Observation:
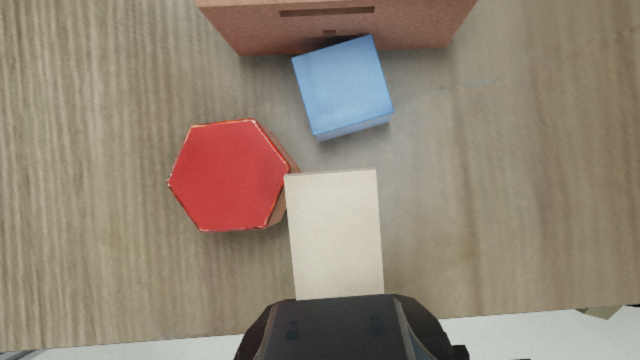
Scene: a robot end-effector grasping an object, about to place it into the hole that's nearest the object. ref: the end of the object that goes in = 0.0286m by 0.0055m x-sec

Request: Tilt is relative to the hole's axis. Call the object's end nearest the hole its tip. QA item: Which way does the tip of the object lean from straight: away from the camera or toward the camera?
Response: The tip leans 17.8° toward the camera.
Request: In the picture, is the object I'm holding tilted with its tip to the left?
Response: Yes
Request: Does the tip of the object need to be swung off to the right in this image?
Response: Yes.
